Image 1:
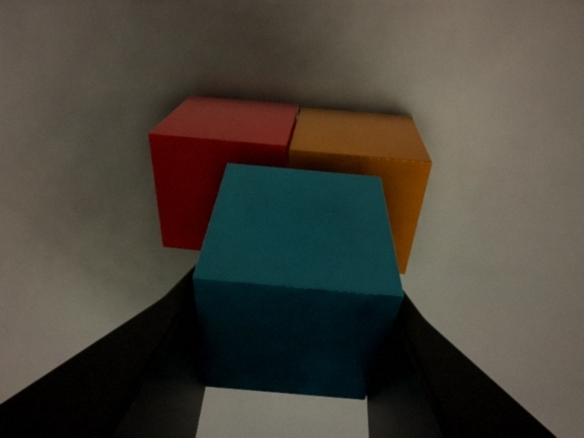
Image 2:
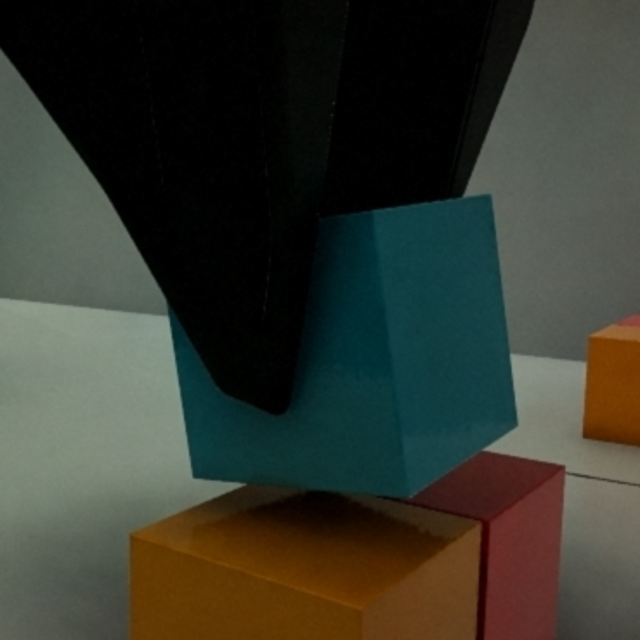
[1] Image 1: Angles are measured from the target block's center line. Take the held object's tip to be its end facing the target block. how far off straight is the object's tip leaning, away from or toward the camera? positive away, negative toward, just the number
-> -8°
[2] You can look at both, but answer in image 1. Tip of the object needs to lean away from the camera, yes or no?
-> Yes
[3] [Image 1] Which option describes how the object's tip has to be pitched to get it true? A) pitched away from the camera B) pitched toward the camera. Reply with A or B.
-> A
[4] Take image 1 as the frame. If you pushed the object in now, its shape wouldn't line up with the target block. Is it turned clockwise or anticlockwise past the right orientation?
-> It's turned clockwise past it.
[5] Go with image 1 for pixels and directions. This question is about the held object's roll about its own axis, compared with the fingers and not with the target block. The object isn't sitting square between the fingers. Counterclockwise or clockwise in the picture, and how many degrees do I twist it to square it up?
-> Counterclockwise, 2°
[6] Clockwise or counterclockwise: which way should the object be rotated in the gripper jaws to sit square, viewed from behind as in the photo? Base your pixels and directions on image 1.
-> Counterclockwise
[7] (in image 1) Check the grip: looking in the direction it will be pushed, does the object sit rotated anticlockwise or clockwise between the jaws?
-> It sits rotated clockwise between the jaws.
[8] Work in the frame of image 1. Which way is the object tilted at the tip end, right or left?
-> Left
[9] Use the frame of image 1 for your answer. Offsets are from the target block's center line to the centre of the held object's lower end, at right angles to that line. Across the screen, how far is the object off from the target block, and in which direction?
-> 15.5 mm to the left
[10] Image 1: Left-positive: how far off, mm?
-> 15.5 mm
